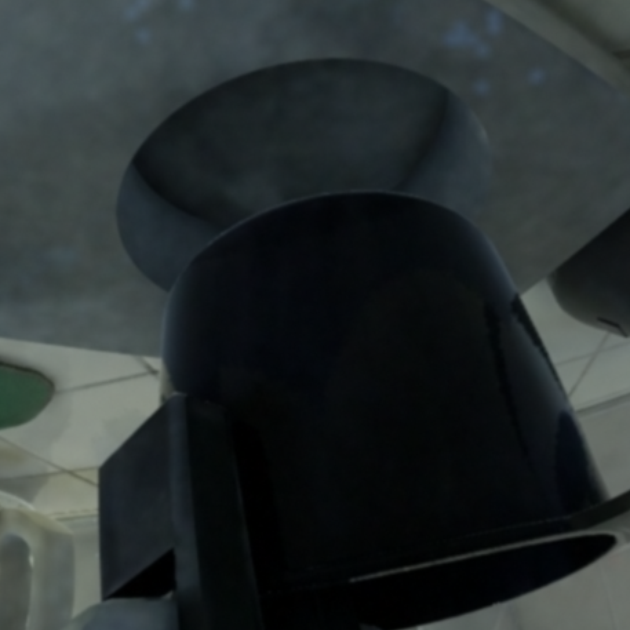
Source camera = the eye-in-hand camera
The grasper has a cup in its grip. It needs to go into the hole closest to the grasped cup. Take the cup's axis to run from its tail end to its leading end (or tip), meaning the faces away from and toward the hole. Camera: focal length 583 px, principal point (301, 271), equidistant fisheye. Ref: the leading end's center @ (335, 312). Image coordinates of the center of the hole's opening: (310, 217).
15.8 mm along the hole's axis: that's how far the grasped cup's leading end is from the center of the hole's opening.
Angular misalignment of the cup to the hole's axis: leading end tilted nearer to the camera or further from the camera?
Further
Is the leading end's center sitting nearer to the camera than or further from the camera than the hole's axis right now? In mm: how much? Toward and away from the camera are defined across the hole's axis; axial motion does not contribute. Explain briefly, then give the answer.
Leading end at (335, 312), hole at (310, 217)
Gap along the axis ≈ 15.8 mm
Pushed straight in, it lands at (321, 251)
Its miss has a component of 35.6 px further from the camera
Scale that way ≈ 2.81 px/mm
Offset = 35.6 / 2.81 = 12.7 mm
Final answer: 12.7 mm further
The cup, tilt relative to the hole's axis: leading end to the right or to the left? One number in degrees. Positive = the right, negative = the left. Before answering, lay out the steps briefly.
Leading end at (335, 312)
50 mm back along its center line: (383, 549)
If it were straight, that would be at (387, 554)
The difference has a component of 2.6 px to the left
At about 5.91 px/mm, that's 2.6 / 5.91 = 0.4 mm
Its tail end leans asin(0.4 / 50) = 0° that way
Final answer: 0
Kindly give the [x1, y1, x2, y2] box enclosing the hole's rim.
[116, 59, 492, 316]
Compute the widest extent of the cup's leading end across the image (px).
327
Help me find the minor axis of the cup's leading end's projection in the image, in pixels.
203
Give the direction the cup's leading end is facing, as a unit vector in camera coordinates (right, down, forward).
[-0.13, -0.74, 0.66]
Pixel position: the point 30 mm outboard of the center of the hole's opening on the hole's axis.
(339, 347)
